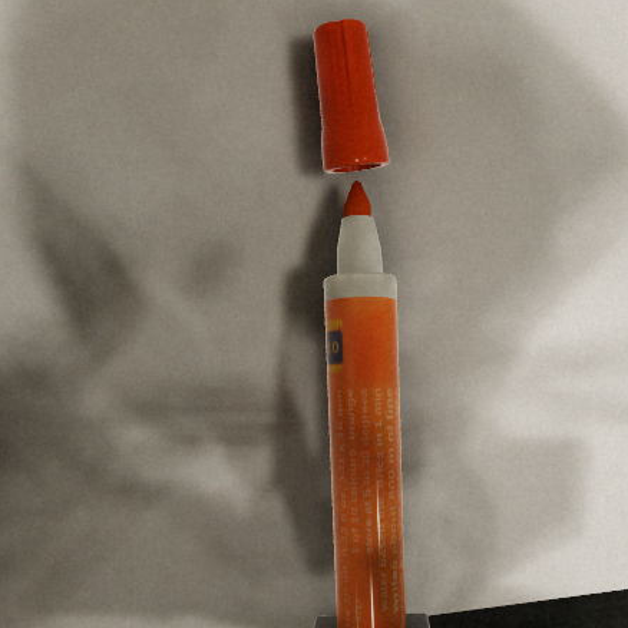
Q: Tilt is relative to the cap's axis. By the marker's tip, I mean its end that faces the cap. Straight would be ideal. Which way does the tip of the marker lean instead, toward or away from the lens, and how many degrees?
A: Away from the lens, 13°
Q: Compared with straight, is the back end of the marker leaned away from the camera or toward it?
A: Toward the camera
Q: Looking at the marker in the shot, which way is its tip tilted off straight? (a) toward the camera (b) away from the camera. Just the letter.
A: b
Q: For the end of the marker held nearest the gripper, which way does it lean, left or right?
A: left
